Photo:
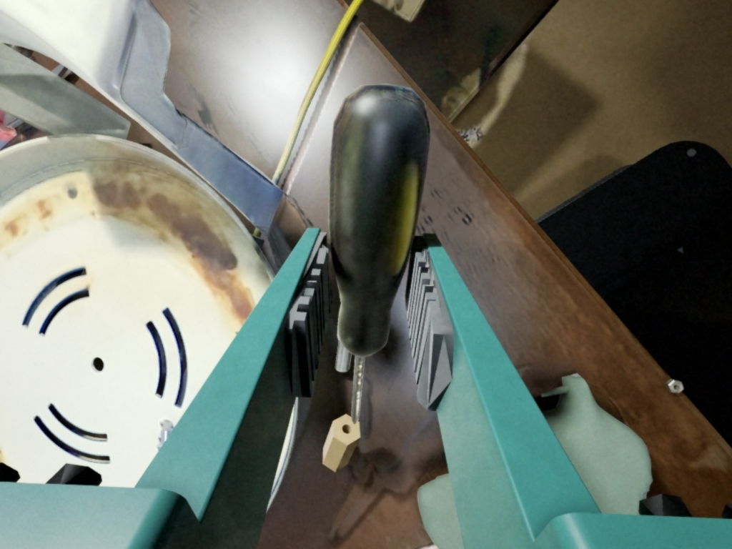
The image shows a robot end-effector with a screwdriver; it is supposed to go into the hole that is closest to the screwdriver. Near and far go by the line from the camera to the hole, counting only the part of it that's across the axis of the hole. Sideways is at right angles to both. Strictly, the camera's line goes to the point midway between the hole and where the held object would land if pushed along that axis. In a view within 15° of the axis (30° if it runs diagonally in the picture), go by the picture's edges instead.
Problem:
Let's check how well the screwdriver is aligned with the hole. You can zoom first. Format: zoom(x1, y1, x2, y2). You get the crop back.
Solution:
zoom(320, 360, 420, 460)
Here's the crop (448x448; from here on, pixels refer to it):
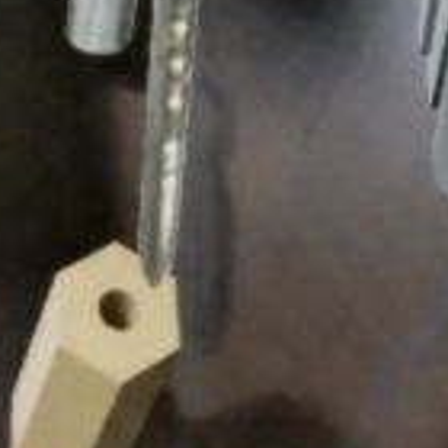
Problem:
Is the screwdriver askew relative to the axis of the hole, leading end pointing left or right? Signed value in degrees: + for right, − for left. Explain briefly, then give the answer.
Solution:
Leading end at (153, 284)
30 mm back along its center line: (172, 114)
If it were straight, that would be at (221, 129)
The difference has a component of 51.8 px left
At about 10.07 px/mm, that's 51.8 / 10.07 = 5.1 mm
Its rear end leans asin(5.1 / 30) = 10° that way, so its leading end points right
=> 10
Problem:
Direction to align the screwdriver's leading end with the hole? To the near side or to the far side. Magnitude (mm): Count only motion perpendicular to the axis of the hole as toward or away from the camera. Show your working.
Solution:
Leading end at (153, 284), hole at (118, 309)
Gap along the axis ≈ 11.1 mm
Pushed straight in, it lands at (132, 332)
Its miss has a component of 14.0 px to the near side
Scale that way ≈ 8.31 px/mm
Offset = 14.0 / 8.31 = 1.7 mm
=> Far side, 1.7 mm
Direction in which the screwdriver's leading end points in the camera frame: [-0.08, 0.84, 0.54]
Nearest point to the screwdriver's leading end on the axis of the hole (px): (139, 260)
